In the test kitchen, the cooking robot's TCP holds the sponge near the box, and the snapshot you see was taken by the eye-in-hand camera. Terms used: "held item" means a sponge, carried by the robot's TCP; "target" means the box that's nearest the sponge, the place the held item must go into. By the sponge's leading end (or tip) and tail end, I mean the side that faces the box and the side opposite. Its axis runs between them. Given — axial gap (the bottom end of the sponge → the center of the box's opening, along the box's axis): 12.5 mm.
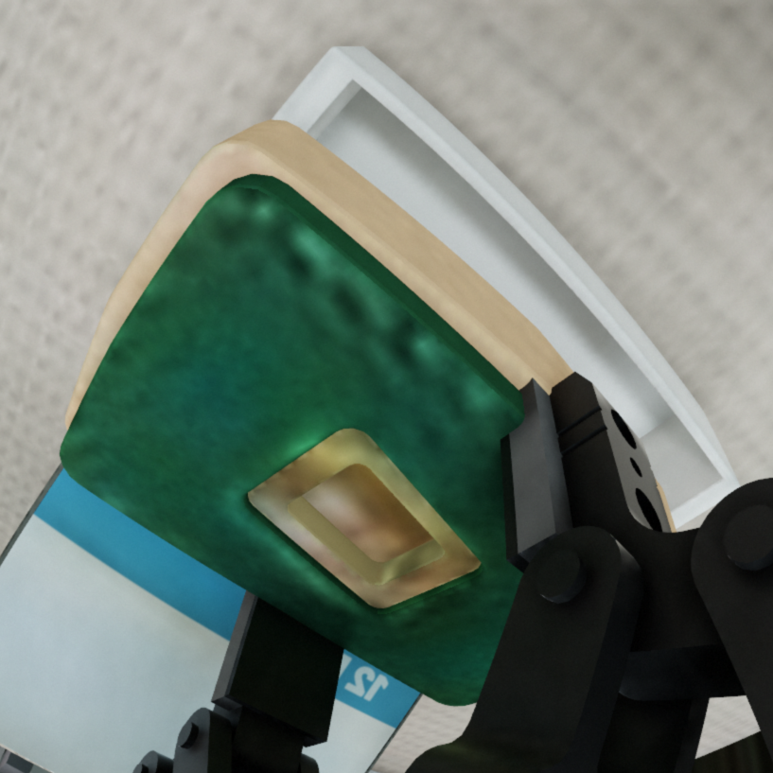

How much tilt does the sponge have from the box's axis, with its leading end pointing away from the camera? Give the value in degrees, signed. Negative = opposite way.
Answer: -1
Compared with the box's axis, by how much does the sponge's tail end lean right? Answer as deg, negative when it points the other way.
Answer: 0
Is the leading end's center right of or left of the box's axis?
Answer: Left
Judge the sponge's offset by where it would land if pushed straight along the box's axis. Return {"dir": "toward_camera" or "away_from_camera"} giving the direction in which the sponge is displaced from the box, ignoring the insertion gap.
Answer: {"dir": "toward_camera"}
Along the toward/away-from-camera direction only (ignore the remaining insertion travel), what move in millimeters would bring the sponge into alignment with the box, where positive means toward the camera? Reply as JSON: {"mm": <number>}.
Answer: {"mm": -7.1}
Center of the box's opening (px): (433, 426)
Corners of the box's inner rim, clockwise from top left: (353, 78), (723, 481), (471, 622), (121, 374)
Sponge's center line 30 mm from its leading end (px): (378, 543)
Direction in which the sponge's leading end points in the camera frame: [0.13, -0.64, 0.76]
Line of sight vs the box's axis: 36 degrees
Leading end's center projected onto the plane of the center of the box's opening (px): (401, 396)
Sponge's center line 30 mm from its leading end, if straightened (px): (378, 541)
